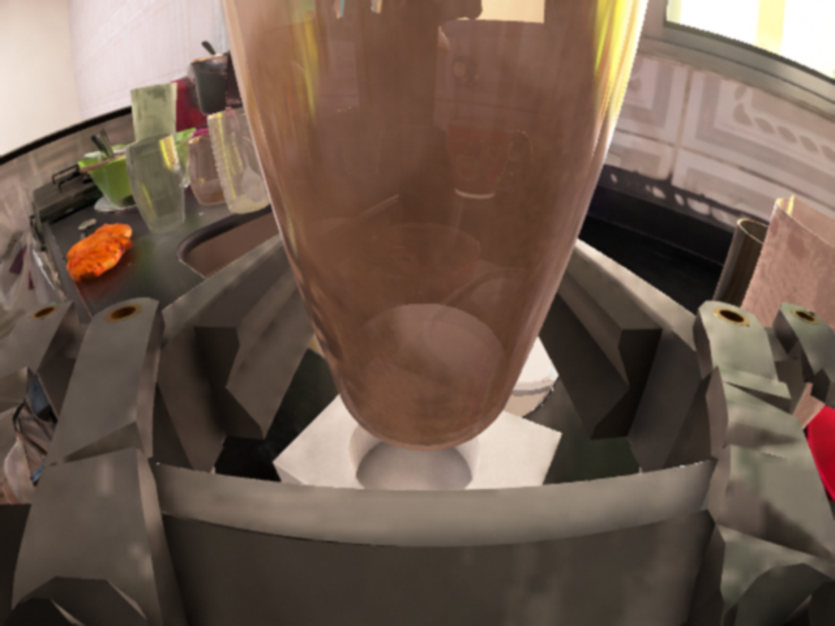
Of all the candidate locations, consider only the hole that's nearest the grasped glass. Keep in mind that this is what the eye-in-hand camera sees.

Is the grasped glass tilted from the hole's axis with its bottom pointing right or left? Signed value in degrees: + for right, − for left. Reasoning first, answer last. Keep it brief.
Bottom at (424, 375)
50 mm back along its center line: (428, 236)
If it were straight, that would be at (431, 218)
The difference has a component of 2.3 px left
At about 4.57 px/mm, that's 2.3 / 4.57 = 0.5 mm
Its back end leans asin(0.5 / 50) = 1° that way, so its bottom points right
So: 1
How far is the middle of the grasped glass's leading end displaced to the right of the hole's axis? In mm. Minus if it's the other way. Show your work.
Bottom at (424, 375), hole at (414, 448)
Gap along the axis ≈ 58.0 mm
Pushed straight in, it lands at (420, 474)
Its miss has a component of 6.5 px right
Scale that way ≈ 2.41 px/mm
Offset = 6.5 / 2.41 = 2.7 mm
So: 2.7
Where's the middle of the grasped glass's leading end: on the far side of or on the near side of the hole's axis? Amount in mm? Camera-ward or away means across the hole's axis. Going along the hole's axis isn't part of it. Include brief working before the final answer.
Bottom at (424, 375), hole at (414, 448)
Gap along the axis ≈ 58.0 mm
Pushed straight in, it lands at (420, 474)
Its miss has a component of 25.6 px to the near side
Scale that way ≈ 1.99 px/mm
Offset = 25.6 / 1.99 = 12.9 mm
So: 12.9 mm to the near side
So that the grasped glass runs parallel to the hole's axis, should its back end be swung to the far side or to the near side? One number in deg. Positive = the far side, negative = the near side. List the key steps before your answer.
If it were straight, the grasped glass would be seen about 45° from end-on
It's seen about 35° from end-on
Its back end leans 45 - 35 = 10° to the near side, so its bottom points to the far side
So: 10
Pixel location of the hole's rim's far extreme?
(416, 399)
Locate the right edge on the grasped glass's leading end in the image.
(507, 377)
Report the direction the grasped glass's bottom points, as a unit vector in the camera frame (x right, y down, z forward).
[0.00, 0.70, 0.72]
